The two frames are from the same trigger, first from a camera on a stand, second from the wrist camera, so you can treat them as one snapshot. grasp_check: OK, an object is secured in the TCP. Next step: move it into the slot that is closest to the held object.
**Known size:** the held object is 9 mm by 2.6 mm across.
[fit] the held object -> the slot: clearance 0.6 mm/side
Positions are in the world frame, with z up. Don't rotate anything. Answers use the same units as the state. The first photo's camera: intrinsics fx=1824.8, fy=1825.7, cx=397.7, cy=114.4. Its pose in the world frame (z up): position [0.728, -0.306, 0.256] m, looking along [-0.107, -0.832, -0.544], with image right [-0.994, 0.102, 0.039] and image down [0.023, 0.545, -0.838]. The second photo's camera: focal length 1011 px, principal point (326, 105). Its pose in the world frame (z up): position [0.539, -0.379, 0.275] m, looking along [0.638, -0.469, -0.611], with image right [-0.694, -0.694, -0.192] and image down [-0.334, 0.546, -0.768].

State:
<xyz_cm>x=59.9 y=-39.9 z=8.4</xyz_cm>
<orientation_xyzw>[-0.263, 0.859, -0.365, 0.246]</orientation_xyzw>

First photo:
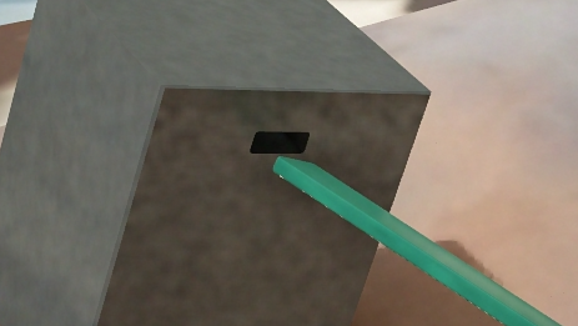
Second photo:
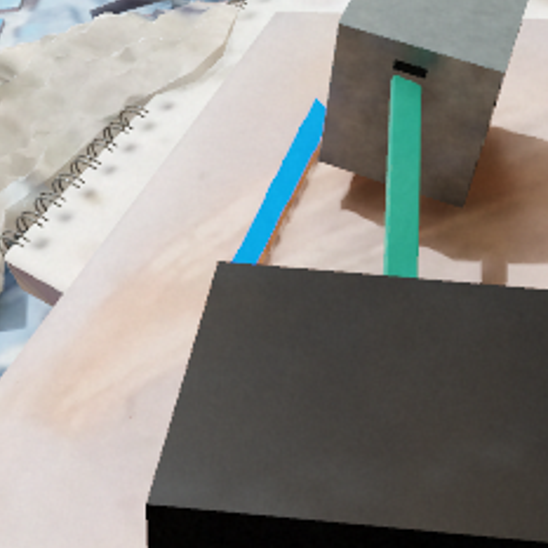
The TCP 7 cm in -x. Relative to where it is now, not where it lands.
x=-7.0 y=0.0 z=0.0
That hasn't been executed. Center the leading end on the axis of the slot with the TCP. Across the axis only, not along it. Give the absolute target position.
x=59.9 y=-39.9 z=8.6
